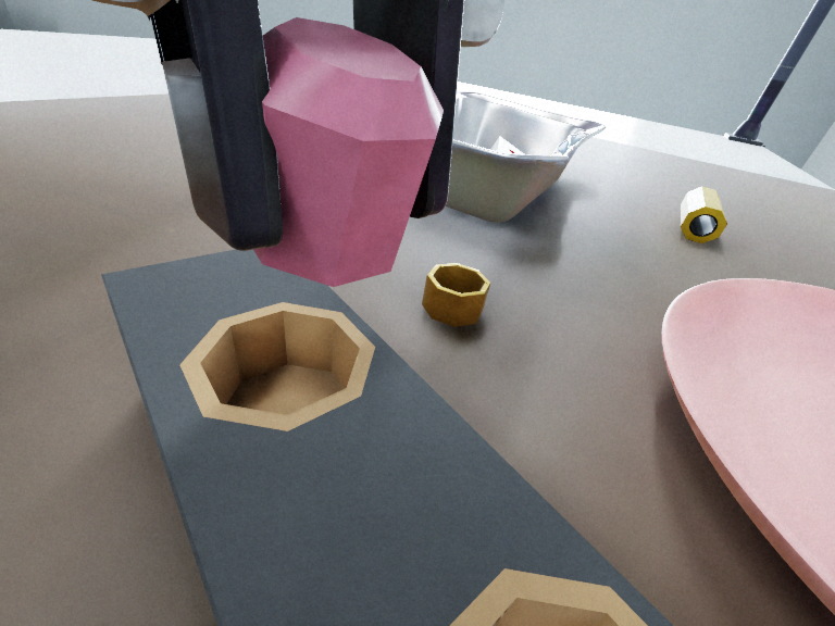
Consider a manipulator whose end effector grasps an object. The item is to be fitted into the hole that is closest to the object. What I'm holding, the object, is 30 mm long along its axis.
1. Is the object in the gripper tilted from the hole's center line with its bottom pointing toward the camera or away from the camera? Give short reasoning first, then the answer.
If it were straight, the object would be seen about 65° from end-on
It's seen about 53° from end-on
Its upper end leans 65 - 53 = 12° toward the camera, so its bottom points away from the camera
Answer: away

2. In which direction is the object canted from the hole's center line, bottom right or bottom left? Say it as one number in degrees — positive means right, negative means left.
-6

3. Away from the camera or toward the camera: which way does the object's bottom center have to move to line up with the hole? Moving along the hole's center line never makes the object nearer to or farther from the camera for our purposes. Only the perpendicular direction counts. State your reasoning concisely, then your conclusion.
Bottom at (324, 229), hole at (284, 355)
Gap along the axis ≈ 26.5 mm
Pushed straight in, it lands at (325, 338)
Its miss has a component of 14.3 px away from the camera
Scale that way ≈ 3.04 px/mm
Offset = 14.3 / 3.04 = 4.7 mm
Answer: toward

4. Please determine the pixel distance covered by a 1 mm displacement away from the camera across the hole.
3.2

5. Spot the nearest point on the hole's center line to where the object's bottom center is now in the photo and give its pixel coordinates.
(274, 240)
